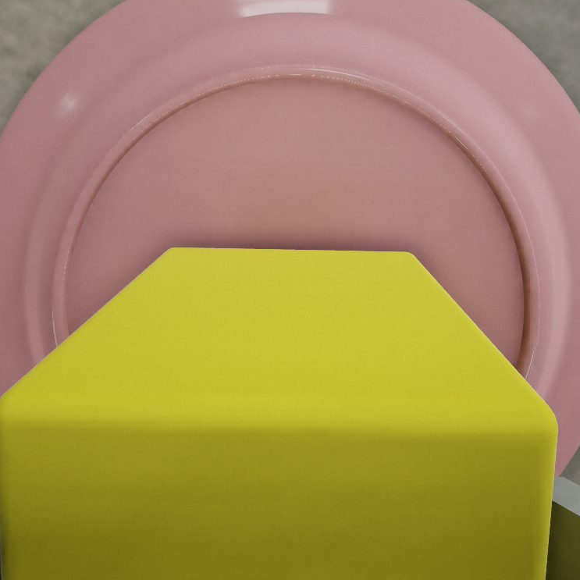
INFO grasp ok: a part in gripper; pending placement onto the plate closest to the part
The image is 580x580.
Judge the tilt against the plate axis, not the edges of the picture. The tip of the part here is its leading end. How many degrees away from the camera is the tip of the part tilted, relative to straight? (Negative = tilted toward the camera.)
-4.3°
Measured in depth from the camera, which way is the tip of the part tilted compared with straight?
Toward the camera
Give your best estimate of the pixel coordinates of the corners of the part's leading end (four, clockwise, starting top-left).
(167, 245), (413, 250), (402, 482), (170, 477)
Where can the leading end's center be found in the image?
(288, 367)
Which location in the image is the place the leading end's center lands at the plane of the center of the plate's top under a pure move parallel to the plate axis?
(288, 359)
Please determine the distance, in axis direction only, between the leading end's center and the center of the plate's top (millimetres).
5
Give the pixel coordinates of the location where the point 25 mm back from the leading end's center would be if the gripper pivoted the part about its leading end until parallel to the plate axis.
(284, 426)
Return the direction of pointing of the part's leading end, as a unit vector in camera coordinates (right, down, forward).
[0.01, -0.11, 0.99]
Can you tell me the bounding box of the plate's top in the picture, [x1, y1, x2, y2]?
[65, 75, 524, 532]
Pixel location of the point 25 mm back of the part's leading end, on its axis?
(284, 435)
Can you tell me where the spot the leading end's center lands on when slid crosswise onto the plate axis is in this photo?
(295, 315)
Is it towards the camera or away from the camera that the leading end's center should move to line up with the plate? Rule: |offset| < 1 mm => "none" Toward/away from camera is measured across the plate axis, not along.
towards
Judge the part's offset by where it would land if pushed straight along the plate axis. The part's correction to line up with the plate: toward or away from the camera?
Toward
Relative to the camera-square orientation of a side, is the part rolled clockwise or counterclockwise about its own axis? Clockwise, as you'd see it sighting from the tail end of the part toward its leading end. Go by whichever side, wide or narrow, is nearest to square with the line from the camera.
counterclockwise
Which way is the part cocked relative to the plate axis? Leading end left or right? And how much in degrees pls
0.1° right
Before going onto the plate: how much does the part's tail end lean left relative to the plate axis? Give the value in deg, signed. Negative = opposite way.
0.1
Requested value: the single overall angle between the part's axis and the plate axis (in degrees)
4.3
